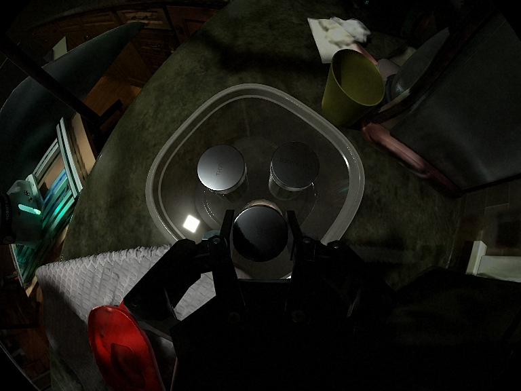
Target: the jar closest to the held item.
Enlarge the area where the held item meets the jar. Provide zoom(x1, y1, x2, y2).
zoom(190, 180, 290, 280)
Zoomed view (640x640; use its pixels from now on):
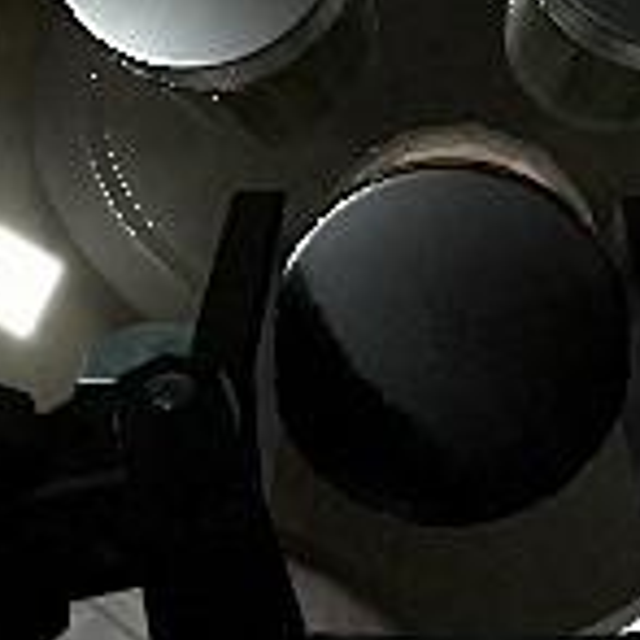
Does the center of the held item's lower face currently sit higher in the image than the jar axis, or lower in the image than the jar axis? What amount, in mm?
9 mm lower
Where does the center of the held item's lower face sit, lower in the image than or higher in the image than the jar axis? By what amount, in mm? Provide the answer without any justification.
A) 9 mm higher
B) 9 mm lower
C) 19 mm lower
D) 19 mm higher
B
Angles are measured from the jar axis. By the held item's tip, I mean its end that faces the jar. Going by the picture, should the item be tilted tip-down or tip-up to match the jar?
tip-down
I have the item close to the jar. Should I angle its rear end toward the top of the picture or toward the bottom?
Top
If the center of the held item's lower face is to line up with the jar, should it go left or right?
right
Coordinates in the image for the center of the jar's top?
[456, 264]
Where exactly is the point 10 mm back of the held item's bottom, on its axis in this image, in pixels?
[448, 345]
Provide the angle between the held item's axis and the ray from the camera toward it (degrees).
7.9
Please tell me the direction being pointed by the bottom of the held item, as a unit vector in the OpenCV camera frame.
[0.01, 0.04, 1.00]
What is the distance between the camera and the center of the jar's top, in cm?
17.5 cm
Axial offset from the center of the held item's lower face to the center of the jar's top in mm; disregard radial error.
Unclear from nearly end-on: roughly 0 to 19 mm. A look from the side would settle it.
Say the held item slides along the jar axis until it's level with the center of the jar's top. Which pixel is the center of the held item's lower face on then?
[449, 333]
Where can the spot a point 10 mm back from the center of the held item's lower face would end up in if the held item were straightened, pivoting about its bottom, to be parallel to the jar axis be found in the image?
[449, 334]
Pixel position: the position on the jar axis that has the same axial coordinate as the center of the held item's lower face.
[456, 262]
